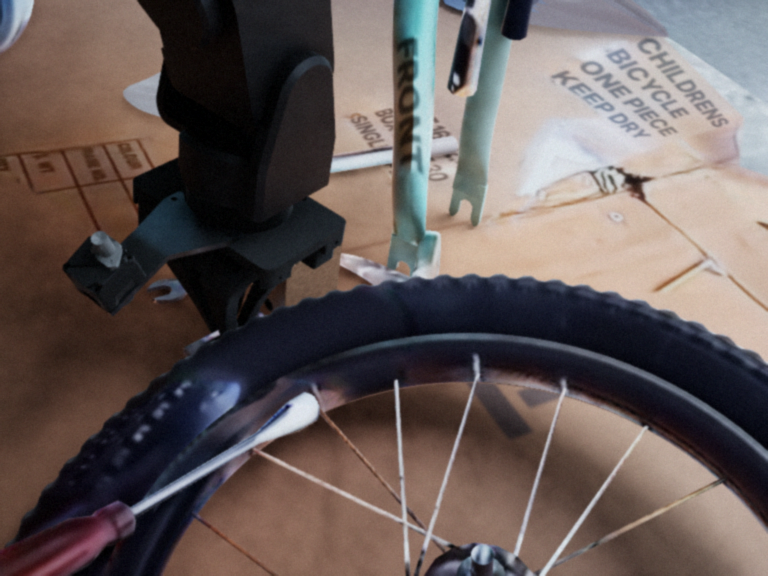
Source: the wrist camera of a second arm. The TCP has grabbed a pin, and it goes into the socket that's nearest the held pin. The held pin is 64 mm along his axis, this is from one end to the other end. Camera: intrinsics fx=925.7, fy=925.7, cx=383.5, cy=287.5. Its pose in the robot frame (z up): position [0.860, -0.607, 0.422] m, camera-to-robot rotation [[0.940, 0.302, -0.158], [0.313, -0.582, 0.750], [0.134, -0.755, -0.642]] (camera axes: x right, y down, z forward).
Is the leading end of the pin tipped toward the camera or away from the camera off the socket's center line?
away
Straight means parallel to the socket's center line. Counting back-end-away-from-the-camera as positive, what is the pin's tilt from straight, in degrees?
-14 degrees
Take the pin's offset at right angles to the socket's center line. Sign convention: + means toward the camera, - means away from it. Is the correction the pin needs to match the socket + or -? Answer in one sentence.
The correction is +.
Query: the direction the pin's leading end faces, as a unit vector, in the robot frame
[0.32, 0.93, -0.17]
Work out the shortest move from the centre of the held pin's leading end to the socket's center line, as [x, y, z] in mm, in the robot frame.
[0.4, -0.2, 6.5]
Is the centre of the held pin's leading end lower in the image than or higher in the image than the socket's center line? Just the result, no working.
lower
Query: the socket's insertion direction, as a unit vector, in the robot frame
[0.49, 0.87, 0.00]
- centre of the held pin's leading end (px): (260, 315)
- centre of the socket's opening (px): (268, 304)
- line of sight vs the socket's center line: 62 degrees
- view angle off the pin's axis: 48 degrees
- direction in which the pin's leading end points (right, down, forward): [0.57, -0.32, 0.76]
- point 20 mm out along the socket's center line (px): (242, 316)
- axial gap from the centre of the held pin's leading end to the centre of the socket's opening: 6 mm
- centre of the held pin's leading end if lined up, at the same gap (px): (261, 307)
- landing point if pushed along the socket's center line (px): (267, 311)
